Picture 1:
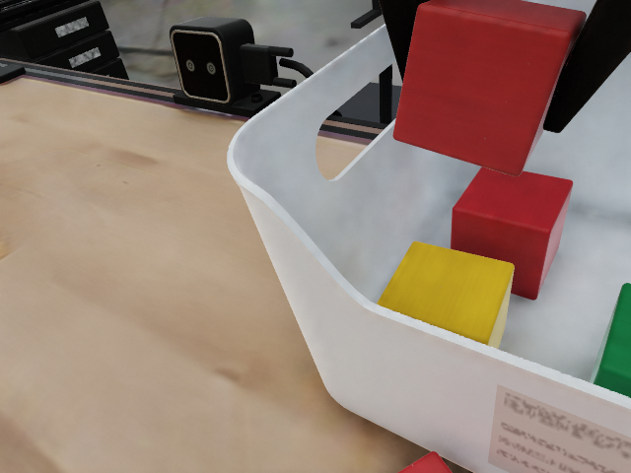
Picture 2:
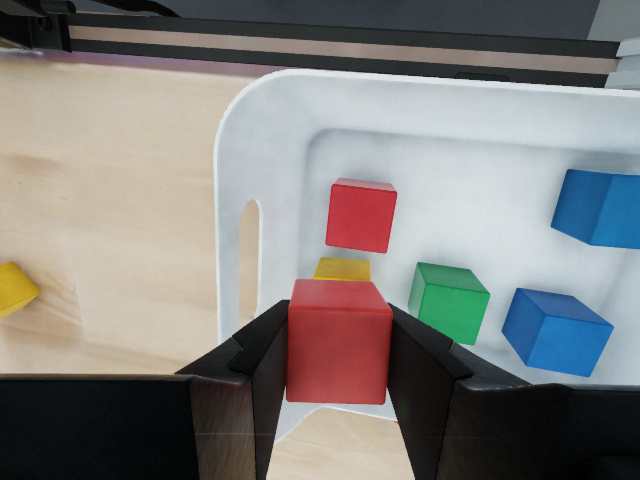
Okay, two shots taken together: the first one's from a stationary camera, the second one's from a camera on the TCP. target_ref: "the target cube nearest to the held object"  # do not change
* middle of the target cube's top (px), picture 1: (445, 283)
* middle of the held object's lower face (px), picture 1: (469, 138)
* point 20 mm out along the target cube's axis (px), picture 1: (448, 226)
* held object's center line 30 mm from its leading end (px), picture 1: (507, 7)
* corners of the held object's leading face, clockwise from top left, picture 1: (390, 140), (431, 106), (541, 136), (518, 180)
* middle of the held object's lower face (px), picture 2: (332, 316)
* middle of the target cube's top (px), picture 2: (339, 305)
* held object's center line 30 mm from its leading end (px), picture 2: (338, 358)
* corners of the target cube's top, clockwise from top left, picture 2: (311, 276), (371, 280), (367, 333), (311, 327)
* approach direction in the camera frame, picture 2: [0.15, -0.30, 0.94]
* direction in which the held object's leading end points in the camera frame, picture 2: [-0.01, -0.15, 0.99]
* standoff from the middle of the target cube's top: 0.0362 m
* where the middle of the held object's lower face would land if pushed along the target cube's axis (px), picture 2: (340, 277)
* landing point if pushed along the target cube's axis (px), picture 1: (461, 248)
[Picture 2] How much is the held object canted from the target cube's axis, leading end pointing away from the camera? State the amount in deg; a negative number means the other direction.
11
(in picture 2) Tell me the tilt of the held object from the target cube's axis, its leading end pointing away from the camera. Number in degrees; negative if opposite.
11
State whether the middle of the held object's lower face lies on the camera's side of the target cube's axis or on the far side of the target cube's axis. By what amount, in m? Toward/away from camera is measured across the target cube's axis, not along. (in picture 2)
camera's side, 0.0155 m
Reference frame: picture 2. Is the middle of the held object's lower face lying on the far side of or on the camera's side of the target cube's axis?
camera's side
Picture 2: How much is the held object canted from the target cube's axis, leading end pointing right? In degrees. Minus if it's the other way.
-8
